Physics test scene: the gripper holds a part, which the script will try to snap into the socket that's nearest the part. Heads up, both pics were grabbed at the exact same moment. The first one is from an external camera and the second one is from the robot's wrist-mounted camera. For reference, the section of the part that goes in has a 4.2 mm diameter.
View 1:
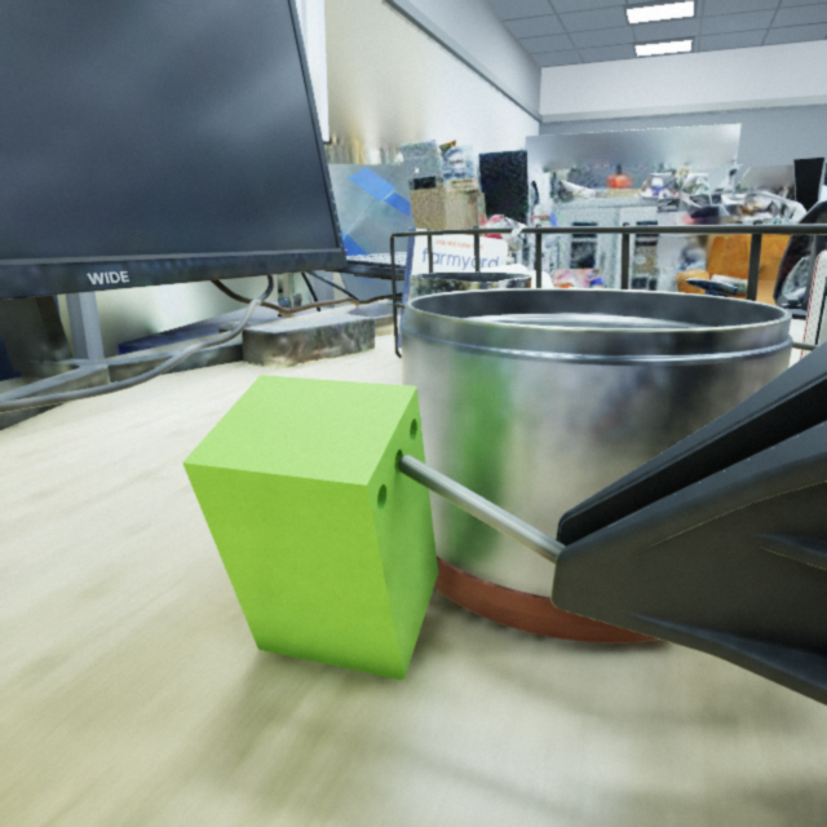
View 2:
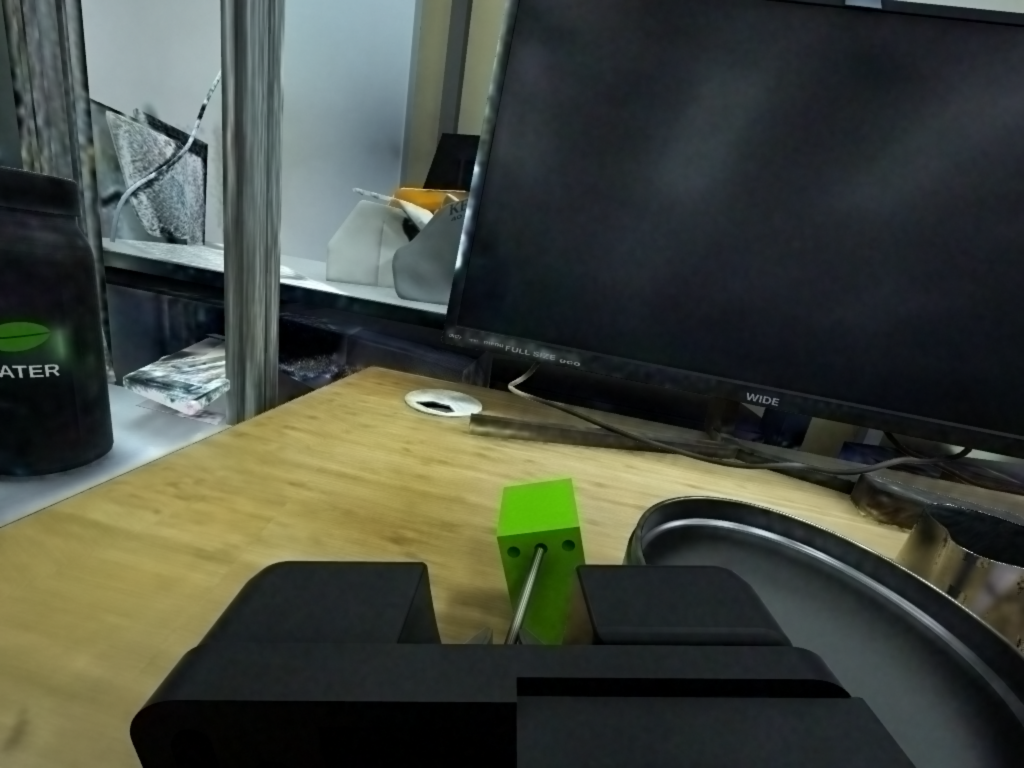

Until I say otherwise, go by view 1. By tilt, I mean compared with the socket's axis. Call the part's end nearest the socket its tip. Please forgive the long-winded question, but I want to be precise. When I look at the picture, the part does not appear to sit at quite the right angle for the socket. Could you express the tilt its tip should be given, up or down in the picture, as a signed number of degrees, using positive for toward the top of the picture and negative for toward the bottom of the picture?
-23°

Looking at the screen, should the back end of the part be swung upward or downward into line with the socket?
upward

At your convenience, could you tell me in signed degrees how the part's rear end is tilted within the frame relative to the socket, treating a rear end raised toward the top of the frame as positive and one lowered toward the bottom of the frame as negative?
-23°

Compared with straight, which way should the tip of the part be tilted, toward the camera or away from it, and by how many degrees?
Toward the camera, 5°

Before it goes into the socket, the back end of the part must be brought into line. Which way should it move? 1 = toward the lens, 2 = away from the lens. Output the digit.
2
